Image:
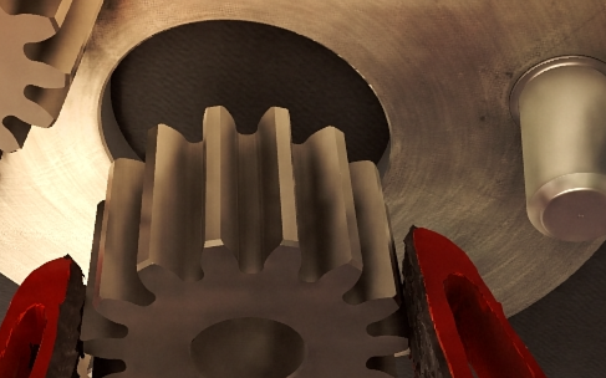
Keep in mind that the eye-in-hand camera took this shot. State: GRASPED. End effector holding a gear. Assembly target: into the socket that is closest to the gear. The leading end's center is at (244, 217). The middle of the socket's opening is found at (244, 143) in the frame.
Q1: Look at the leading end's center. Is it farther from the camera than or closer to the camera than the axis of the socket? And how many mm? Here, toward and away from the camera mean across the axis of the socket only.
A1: Closer, 10.2 mm

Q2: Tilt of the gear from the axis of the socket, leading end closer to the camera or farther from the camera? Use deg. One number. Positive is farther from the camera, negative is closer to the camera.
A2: +4.9

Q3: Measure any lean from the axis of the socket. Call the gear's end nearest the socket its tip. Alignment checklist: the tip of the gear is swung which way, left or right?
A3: left

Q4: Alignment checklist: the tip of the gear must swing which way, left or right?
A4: right
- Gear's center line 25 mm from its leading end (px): (247, 352)
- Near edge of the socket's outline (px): (267, 25)
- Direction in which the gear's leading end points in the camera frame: [-0.07, -0.72, 0.69]
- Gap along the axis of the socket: 26.2 mm
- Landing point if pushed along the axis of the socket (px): (266, 102)
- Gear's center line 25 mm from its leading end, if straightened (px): (217, 358)
